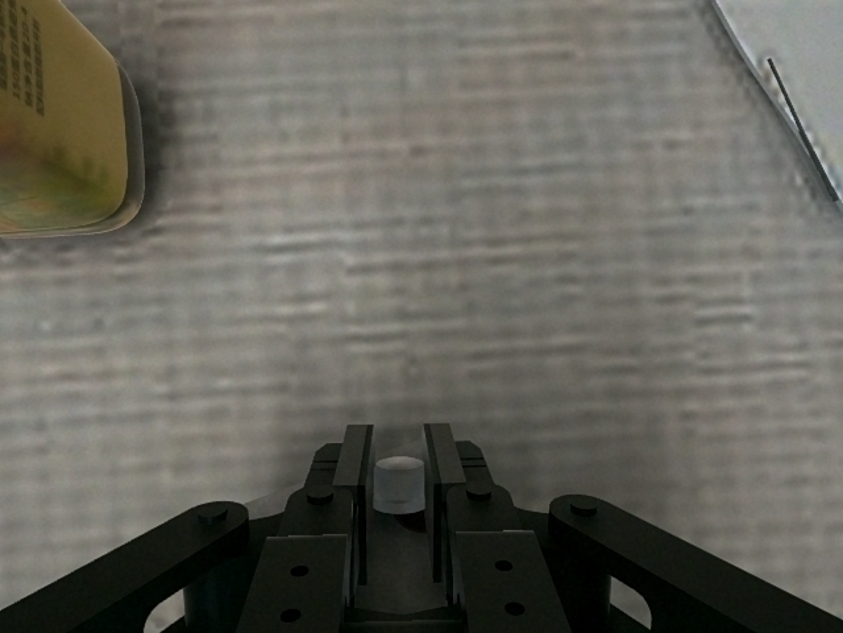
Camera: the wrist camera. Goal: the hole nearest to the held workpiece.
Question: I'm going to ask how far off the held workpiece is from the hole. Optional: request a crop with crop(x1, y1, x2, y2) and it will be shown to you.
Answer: crop(290, 450, 460, 620)
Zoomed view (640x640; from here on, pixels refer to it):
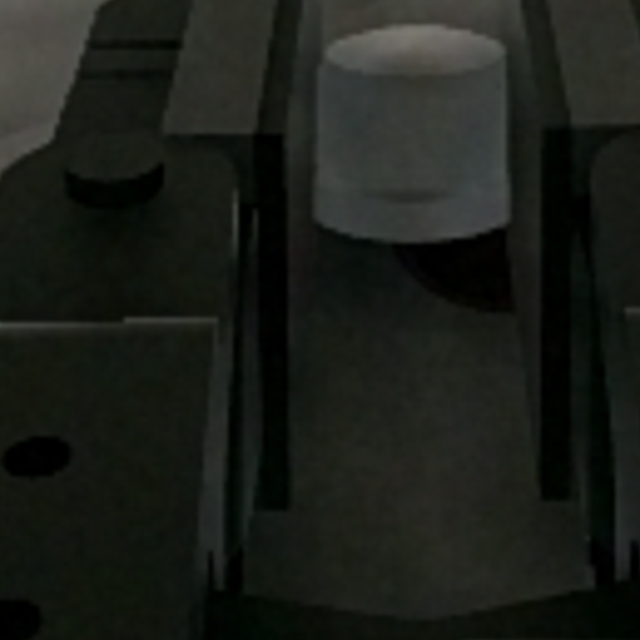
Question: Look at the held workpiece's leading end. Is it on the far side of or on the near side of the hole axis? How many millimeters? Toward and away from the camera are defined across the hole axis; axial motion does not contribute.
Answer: Near side, 2.3 mm
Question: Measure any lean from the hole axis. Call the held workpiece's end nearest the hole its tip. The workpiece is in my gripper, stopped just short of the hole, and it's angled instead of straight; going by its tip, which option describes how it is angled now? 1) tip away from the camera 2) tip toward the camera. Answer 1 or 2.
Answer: 2
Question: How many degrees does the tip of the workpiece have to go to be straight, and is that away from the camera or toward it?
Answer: 23°, away from the camera
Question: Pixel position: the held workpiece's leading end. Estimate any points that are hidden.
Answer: [414, 205]
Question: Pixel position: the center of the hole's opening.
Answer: [512, 222]
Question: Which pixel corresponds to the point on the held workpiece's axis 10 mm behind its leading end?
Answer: [414, 58]
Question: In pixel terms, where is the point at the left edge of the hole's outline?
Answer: [402, 224]
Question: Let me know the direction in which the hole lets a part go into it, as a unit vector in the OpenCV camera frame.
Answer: [0.00, 0.90, 0.43]
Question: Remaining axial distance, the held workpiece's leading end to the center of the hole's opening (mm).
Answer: 3.8 mm
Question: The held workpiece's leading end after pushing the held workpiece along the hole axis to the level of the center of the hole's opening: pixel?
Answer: [415, 248]
